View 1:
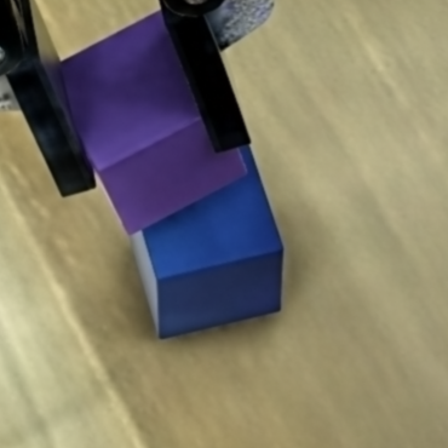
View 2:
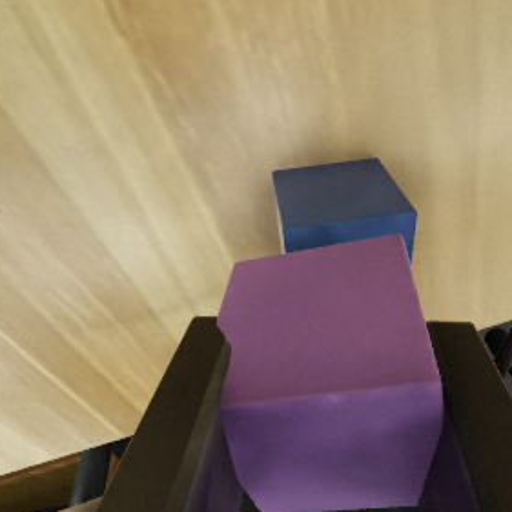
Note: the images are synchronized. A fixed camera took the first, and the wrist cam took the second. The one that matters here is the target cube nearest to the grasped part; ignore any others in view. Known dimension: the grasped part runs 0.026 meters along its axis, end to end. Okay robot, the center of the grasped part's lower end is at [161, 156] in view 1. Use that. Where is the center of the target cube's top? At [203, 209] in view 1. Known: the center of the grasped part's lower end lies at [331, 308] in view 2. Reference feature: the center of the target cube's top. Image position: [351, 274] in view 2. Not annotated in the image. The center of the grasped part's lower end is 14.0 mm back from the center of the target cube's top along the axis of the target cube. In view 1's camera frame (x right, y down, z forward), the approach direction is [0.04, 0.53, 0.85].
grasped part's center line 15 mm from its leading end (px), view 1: [143, 116]
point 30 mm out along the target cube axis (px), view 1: [202, 126]
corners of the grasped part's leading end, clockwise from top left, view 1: [75, 138], [192, 77], [249, 175], [128, 237]
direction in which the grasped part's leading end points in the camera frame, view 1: [0.24, 0.50, 0.84]
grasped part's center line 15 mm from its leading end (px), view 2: [332, 385]
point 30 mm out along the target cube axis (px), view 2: [401, 405]
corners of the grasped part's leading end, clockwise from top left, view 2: [232, 260], [401, 230], [416, 348], [279, 366]
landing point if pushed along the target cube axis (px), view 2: [317, 257]
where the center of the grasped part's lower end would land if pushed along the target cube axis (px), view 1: [162, 194]
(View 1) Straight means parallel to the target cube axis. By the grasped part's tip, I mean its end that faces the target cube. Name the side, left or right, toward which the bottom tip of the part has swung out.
right
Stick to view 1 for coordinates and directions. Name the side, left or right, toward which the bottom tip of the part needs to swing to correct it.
left
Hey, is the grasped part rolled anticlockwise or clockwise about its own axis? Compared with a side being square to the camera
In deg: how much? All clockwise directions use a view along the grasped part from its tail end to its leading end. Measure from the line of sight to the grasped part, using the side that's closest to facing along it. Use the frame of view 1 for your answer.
5 degrees anticlockwise
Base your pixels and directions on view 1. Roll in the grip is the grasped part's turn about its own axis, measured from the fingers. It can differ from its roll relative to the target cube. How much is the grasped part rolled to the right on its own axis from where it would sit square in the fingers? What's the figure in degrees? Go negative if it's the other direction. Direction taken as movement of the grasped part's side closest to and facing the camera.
13
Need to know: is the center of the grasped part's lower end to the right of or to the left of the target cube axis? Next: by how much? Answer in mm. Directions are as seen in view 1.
8.0 mm left
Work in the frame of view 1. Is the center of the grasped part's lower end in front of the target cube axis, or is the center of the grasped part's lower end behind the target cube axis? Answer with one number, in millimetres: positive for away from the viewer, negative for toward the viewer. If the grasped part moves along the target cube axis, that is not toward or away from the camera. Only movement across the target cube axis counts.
3.7
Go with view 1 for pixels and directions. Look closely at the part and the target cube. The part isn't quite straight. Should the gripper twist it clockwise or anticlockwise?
clockwise
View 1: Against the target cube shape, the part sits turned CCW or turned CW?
CCW
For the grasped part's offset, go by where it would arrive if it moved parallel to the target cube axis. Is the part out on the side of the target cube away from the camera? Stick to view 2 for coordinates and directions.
No
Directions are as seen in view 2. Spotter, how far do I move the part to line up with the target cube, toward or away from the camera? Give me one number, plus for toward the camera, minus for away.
-6.9 mm
